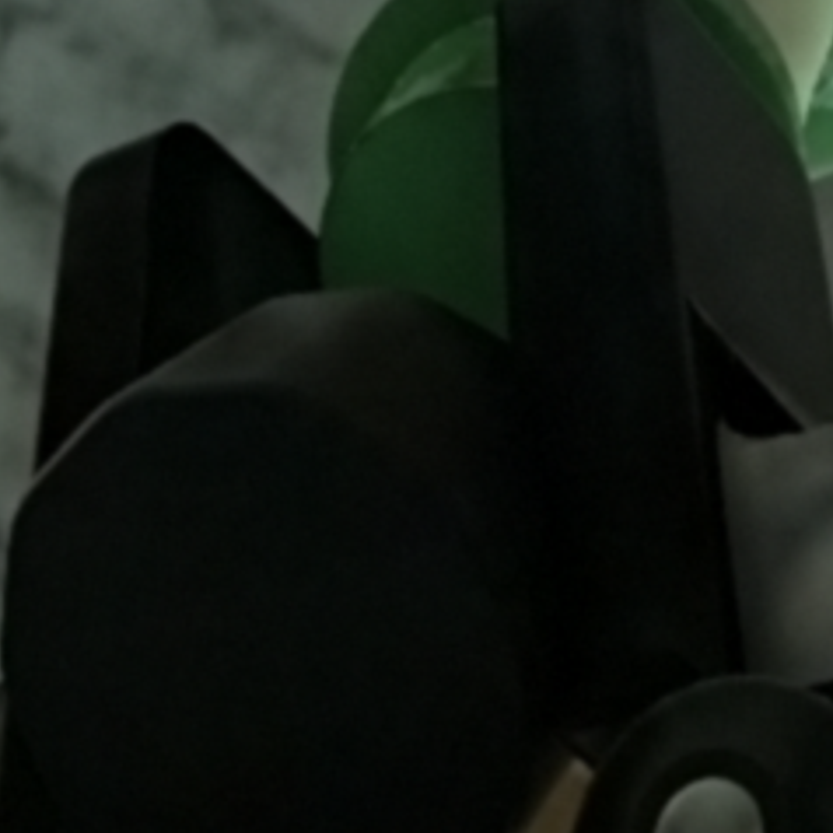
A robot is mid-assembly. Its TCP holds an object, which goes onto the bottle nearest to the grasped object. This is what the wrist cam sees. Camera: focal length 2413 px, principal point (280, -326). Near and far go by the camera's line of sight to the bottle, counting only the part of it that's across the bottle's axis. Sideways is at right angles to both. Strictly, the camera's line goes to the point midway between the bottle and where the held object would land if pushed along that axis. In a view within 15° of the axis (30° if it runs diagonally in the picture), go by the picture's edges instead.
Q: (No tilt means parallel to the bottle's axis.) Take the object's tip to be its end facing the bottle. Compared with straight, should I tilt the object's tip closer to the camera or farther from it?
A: Closer to the camera.

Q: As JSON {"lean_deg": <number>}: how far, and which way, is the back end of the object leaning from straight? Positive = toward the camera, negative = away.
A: {"lean_deg": 1.5}

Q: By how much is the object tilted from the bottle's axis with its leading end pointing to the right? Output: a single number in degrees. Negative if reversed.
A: 8.4

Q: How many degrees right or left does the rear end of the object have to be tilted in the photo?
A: 8.4° right.

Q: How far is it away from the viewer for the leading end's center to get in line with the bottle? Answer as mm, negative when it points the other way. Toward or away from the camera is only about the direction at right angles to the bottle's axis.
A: -3.1

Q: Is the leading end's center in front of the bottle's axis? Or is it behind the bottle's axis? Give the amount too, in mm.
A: Behind, 3.1 mm

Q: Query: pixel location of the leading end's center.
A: (389, 538)

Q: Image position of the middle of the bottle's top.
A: (501, 273)

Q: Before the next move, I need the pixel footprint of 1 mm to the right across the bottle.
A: 19.7

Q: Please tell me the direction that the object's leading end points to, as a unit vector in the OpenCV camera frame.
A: [0.41, -0.04, 0.91]

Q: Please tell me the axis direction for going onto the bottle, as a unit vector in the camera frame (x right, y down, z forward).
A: [0.30, -0.14, 0.94]

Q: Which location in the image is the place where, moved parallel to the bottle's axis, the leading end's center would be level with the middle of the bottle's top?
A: (499, 336)

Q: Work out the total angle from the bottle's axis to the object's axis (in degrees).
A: 8.5°
